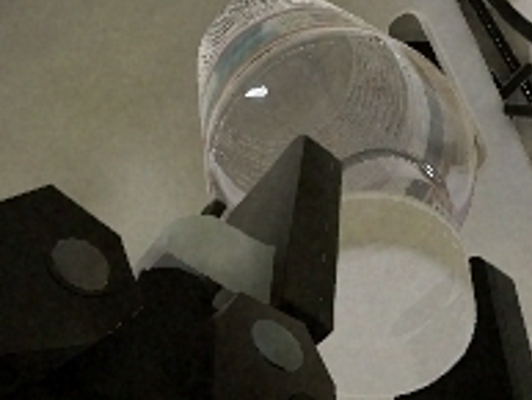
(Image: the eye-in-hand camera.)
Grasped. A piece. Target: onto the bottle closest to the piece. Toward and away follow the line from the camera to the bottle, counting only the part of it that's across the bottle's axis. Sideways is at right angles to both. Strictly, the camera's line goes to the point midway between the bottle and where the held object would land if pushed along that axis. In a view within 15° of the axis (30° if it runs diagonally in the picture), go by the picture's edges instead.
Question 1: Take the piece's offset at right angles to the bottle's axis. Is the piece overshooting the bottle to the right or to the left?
left

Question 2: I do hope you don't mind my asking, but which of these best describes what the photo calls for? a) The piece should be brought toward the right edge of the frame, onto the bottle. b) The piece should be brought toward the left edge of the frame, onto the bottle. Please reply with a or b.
a

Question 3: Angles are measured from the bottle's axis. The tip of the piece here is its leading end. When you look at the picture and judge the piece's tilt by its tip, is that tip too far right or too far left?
The tip is too far right.

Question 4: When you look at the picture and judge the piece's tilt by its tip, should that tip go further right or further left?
The tip should go further left.

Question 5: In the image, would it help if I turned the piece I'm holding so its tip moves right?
No

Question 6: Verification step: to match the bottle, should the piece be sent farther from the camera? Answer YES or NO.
YES

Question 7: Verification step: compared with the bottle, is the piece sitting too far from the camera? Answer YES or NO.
NO

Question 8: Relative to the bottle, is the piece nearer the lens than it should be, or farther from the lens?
Nearer
